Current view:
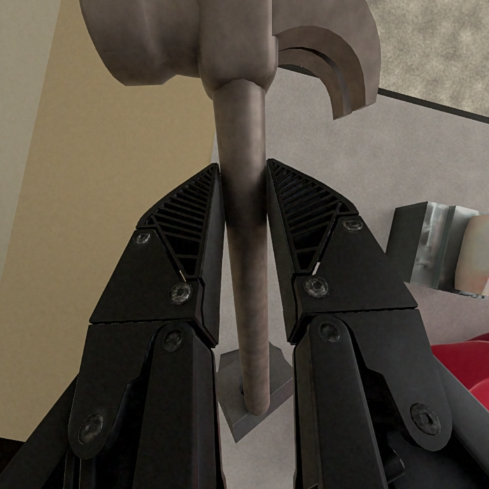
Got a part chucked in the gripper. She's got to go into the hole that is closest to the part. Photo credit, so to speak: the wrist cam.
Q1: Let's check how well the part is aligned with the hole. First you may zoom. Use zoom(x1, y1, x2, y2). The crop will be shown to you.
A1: zoom(200, 300, 340, 440)
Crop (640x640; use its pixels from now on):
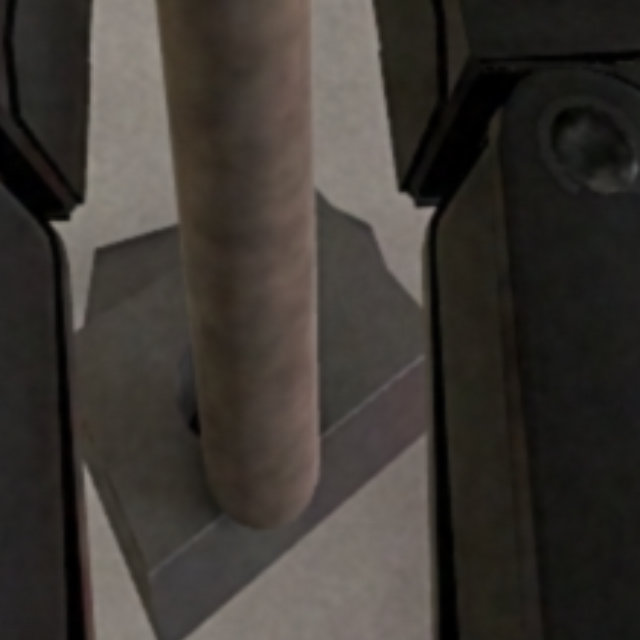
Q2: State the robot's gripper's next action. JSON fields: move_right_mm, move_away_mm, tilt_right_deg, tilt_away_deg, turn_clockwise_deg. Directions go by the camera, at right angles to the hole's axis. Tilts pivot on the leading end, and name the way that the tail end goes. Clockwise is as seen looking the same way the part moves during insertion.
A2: {"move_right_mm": -4.3, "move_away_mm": 15.0, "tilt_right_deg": -1, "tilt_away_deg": 1, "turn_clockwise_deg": 0}
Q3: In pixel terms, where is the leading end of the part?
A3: (261, 458)
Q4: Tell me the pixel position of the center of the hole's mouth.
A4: (231, 381)
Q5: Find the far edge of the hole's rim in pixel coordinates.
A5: (226, 322)
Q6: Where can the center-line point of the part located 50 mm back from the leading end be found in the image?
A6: (251, 286)
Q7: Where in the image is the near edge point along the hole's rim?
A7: (238, 448)
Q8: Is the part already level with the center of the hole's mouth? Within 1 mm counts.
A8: Yes
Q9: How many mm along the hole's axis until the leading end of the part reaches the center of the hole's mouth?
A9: 1 mm
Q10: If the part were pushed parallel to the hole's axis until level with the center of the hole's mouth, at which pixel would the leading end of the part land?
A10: (261, 460)
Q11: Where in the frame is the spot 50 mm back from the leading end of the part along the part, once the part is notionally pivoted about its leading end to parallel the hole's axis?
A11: (244, 281)
